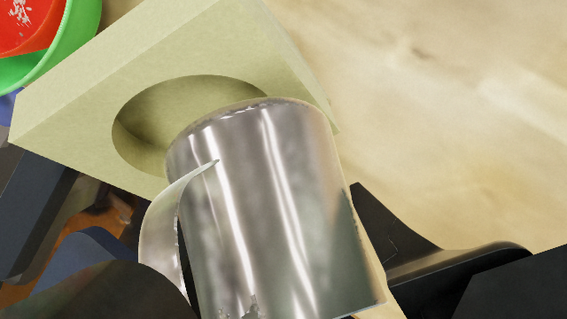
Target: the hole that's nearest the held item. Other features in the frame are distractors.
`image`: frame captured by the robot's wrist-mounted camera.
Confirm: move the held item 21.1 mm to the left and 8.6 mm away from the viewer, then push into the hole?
Not yet. Swing the held item's tail end 3° to the left and 9° toward the viewer, pivoting on its leading end. Then make that move, and slide it straight in.
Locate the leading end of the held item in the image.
(246, 140)
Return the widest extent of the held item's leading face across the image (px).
152 px
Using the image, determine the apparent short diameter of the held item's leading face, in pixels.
72 px
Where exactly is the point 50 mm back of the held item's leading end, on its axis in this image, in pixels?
(276, 243)
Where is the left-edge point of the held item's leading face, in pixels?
(171, 158)
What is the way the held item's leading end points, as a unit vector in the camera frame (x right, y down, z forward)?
[-0.29, -0.87, 0.40]
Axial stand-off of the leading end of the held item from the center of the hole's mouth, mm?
14.2 mm
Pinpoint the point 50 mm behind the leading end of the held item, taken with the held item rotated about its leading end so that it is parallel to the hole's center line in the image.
(270, 239)
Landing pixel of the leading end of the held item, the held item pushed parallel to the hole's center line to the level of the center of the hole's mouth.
(241, 117)
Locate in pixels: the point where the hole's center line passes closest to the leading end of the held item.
(203, 159)
